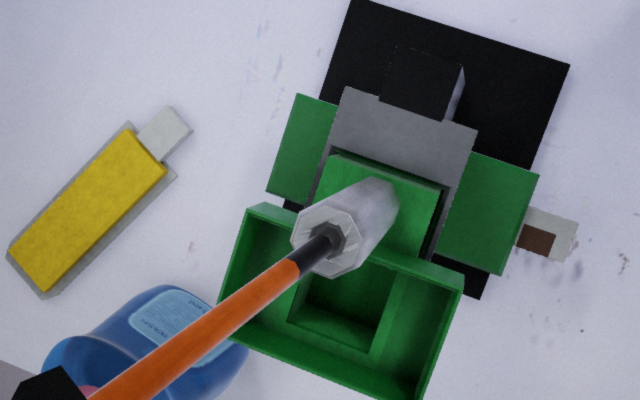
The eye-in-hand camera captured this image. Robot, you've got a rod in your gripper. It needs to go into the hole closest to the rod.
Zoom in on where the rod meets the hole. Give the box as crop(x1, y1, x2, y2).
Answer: crop(270, 200, 370, 300)
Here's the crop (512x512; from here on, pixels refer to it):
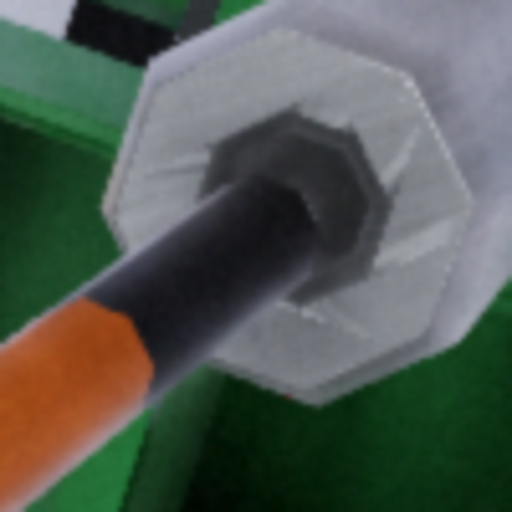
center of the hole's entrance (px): [290, 210]
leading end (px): [281, 220]

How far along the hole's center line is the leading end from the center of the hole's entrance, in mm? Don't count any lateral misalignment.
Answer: Unclear when looking along the axis: probably 0 to 17 mm. A side view would settle it.
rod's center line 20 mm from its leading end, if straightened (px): [211, 277]
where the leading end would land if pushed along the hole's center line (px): [289, 213]

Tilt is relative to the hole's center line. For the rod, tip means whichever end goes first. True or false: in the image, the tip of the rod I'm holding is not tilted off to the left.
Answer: True

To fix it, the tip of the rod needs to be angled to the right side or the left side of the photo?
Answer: It needs to be angled to the left side.

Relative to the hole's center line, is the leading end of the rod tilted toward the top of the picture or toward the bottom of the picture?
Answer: up
